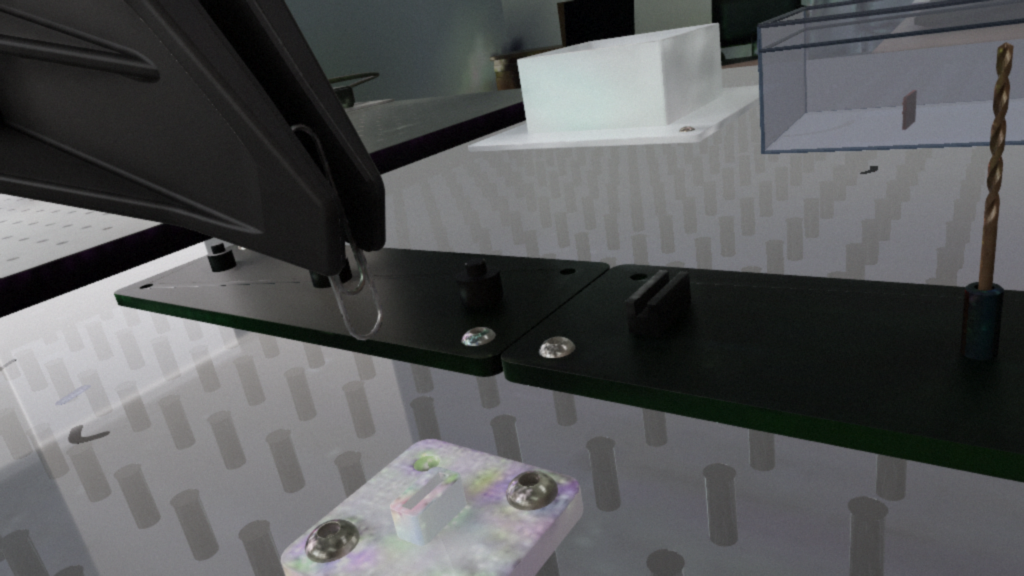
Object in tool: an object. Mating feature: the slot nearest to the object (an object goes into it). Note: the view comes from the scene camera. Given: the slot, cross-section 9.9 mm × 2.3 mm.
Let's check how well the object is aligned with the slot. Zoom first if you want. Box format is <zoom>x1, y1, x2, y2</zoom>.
<zoom>330, 200, 670, 540</zoom>
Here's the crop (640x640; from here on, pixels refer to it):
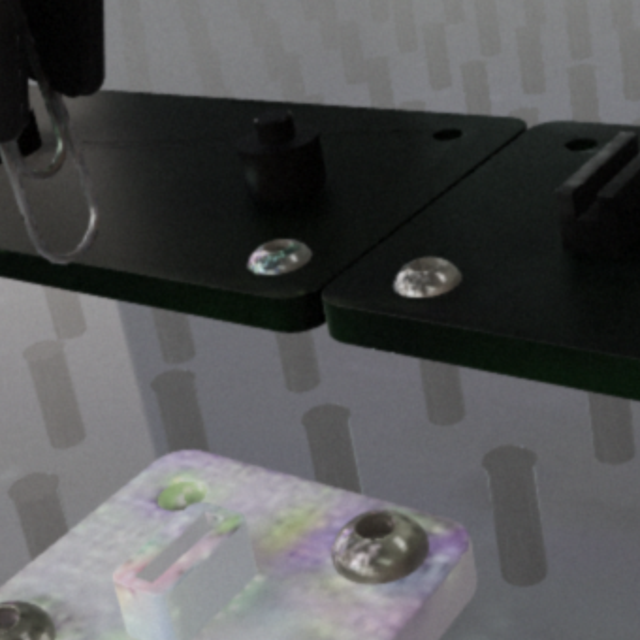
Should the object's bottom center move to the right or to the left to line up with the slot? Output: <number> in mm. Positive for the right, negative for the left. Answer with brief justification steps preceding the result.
Bottom at (79, 258), slot at (179, 545)
Gap along the axis ≈ 28.5 mm
Pushed straight in, it lands at (150, 533)
Its miss has a component of 26.1 px to the left
Scale that way ≈ 11.09 px/mm
Offset = 26.1 / 11.09 = 2.4 mm
Answer: 2.4
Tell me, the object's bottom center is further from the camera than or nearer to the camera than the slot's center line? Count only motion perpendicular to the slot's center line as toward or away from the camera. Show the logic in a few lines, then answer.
Bottom at (79, 258), slot at (179, 545)
Gap along the axis ≈ 28.5 mm
Pushed straight in, it lands at (150, 533)
Its miss has a component of 19.9 px further from the camera
Scale that way ≈ 6.32 px/mm
Offset = 19.9 / 6.32 = 3.1 mm
Answer: Further
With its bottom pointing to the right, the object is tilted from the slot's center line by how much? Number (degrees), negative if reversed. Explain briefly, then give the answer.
Bottom at (79, 258)
10 mm back along its center line: (41, 153)
If it were straight, that would be at (51, 150)
The difference has a component of 9.9 px to the left
At about 12.39 px/mm, that's 9.9 / 12.39 = 0.8 mm
Its back end leans asin(0.8 / 10) = 5° that way, so its bottom points to the right
Answer: 5
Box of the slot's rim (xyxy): [134, 511, 223, 581]
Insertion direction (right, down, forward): [0.16, 0.92, 0.35]
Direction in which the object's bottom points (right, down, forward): [0.23, 0.90, 0.38]
